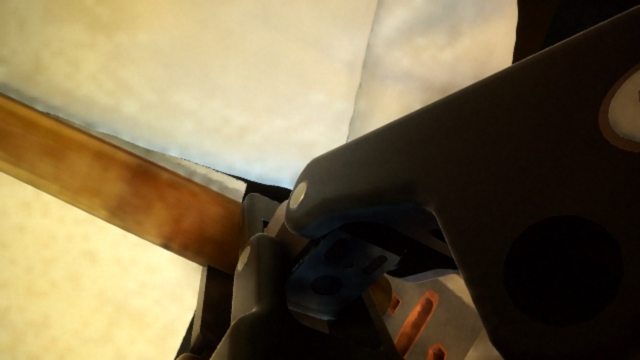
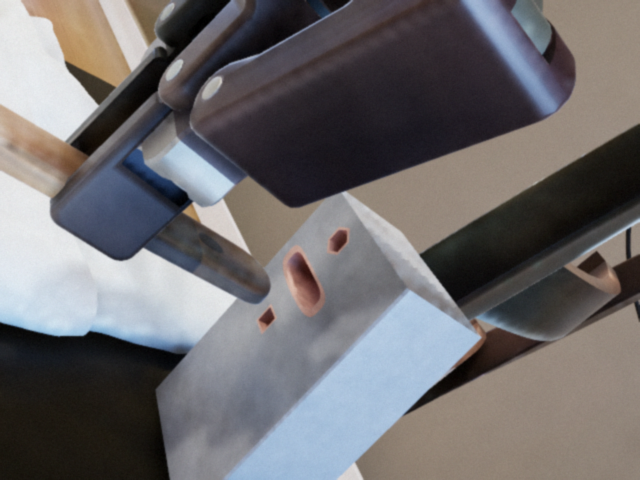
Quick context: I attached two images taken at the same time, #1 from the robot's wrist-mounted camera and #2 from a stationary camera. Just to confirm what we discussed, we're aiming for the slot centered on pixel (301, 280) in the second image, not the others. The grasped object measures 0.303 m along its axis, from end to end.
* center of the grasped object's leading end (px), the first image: [382, 308]
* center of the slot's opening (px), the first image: [412, 328]
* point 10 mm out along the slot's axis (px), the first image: [389, 318]
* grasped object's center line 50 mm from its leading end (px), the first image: [257, 250]
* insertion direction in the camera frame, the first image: [0.85, 0.45, 0.28]
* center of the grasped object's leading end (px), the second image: [261, 285]
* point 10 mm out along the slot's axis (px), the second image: [275, 265]
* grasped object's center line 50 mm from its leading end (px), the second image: [105, 197]
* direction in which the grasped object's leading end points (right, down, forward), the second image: [0.70, 0.45, 0.55]
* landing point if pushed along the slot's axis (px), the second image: [285, 299]
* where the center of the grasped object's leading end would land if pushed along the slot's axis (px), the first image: [402, 317]
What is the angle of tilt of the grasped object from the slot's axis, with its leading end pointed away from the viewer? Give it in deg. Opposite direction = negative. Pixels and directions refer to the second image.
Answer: -1
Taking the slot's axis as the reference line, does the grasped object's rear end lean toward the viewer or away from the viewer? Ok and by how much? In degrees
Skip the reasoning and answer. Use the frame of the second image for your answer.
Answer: away, 1°
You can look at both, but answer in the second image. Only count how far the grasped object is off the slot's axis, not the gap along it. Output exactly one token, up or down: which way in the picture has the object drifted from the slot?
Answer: down
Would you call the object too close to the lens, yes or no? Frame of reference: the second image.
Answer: No
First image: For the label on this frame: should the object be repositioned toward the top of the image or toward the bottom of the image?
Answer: Bottom
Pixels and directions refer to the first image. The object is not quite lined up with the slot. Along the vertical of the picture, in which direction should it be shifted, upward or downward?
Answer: Downward
